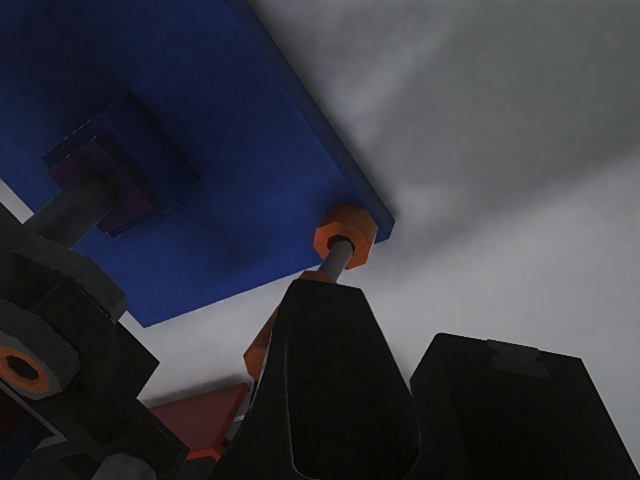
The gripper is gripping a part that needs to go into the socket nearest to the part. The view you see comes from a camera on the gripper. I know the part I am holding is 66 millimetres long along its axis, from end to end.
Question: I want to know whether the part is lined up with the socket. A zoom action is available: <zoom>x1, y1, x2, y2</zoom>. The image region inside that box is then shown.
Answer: <zoom>320, 200, 430, 310</zoom>
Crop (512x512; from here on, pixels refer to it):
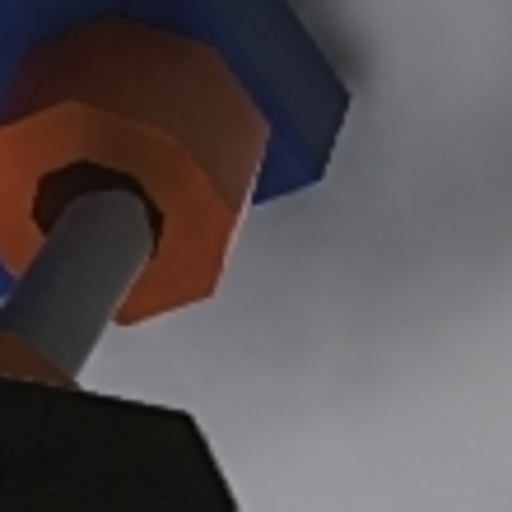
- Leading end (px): (123, 207)
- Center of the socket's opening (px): (97, 217)
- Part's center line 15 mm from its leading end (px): (56, 313)
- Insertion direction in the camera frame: [0.30, -0.59, 0.75]
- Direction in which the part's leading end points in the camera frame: [0.34, -0.48, 0.81]
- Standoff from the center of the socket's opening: 2.8 mm
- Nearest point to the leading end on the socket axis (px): (87, 239)
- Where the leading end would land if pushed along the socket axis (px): (133, 185)
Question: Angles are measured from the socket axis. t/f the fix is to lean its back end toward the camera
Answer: false
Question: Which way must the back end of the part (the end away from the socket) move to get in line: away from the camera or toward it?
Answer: Away from the camera
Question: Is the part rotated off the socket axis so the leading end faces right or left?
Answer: Right
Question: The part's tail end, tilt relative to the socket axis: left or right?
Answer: Left
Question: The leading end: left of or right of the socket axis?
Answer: Right
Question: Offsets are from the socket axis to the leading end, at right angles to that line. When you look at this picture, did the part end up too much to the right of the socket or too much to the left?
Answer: right
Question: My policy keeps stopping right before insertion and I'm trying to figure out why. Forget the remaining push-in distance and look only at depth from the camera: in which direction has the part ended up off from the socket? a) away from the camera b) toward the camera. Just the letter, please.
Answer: b
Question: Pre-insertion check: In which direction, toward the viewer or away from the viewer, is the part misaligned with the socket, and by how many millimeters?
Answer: Toward the viewer, 4.4 mm
